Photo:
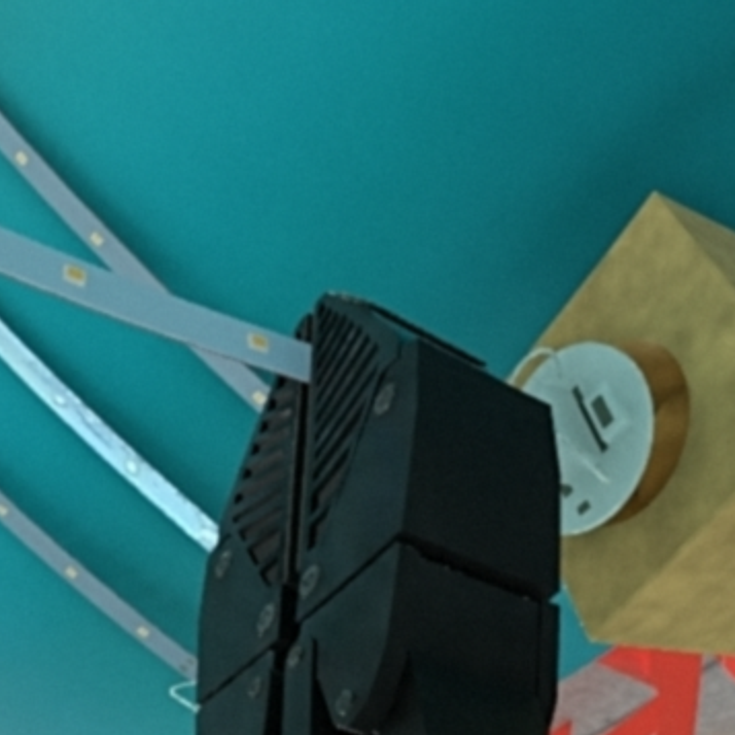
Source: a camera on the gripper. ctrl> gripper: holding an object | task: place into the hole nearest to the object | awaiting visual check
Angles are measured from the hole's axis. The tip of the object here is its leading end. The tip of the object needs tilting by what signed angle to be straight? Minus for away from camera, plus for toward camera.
+5°

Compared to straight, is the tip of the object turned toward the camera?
No

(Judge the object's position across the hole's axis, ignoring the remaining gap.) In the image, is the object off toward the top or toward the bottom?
Bottom

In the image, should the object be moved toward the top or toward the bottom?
Top

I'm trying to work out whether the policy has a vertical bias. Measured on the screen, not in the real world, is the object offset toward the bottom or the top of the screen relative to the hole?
Bottom

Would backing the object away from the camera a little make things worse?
No

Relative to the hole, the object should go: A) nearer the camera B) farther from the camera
B

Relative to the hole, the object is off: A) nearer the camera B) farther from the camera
A

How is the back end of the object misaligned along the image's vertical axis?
Tilted down

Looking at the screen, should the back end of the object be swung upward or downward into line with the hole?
upward
